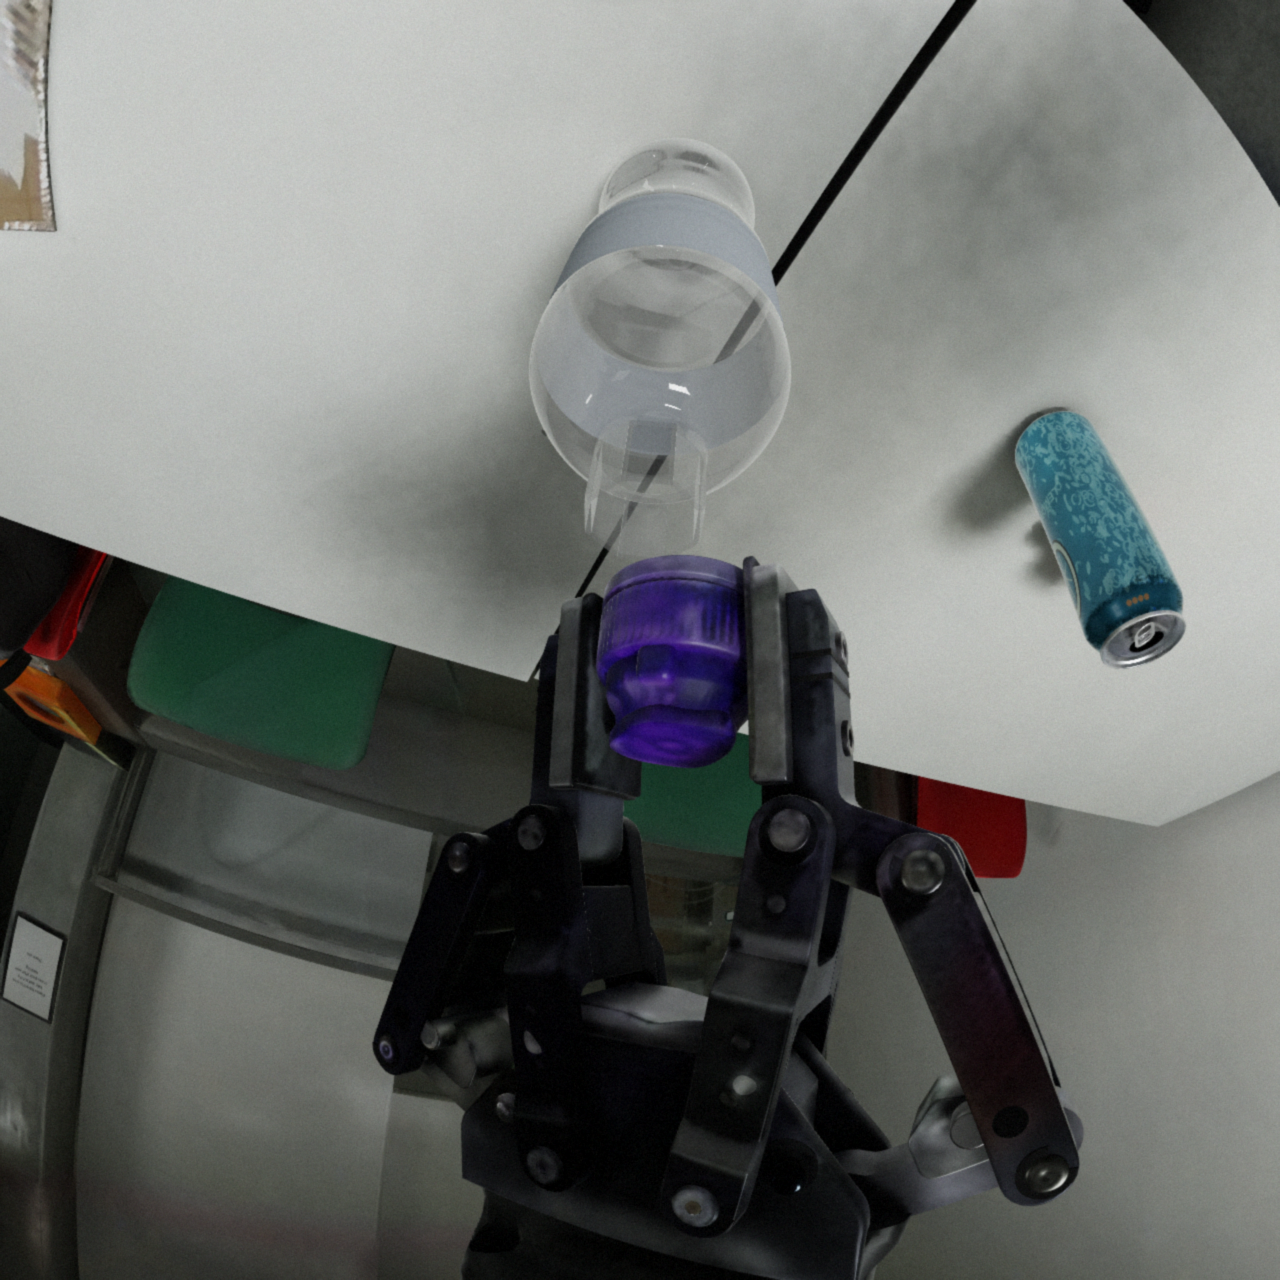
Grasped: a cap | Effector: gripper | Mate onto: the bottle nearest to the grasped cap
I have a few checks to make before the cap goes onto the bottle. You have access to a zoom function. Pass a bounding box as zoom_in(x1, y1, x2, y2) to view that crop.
zoom_in(520, 400, 910, 790)
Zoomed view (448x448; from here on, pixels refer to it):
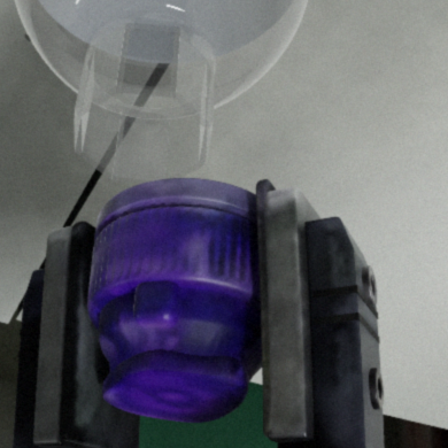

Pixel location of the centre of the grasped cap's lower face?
(194,234)

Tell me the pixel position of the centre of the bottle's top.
(140,139)

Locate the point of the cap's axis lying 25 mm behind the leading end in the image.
(181,377)

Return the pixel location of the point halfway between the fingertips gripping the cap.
(192,225)

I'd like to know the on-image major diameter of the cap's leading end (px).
194 px

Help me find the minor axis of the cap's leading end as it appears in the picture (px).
103 px

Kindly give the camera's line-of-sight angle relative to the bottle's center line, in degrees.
46 degrees

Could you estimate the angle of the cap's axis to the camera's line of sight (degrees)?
59 degrees

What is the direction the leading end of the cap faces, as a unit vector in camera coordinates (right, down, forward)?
[0.11, -0.88, 0.46]

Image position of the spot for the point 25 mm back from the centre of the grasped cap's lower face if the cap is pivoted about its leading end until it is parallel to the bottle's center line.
(187,371)

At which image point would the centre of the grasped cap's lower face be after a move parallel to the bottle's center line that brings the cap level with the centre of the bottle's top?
(197,140)

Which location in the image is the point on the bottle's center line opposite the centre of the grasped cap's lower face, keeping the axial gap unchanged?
(130,233)

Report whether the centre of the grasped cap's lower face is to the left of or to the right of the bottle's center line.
Right

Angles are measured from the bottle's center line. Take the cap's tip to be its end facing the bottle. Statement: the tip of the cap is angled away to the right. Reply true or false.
true

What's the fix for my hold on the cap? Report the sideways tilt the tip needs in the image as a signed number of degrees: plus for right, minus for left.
-2°

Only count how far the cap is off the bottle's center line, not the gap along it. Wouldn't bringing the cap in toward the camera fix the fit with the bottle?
No

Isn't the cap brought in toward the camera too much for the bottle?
Yes

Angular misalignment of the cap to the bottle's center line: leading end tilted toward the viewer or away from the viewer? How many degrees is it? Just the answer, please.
Toward, 5 degrees

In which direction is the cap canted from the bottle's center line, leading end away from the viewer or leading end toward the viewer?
Toward

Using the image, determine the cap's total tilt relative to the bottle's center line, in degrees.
6 degrees
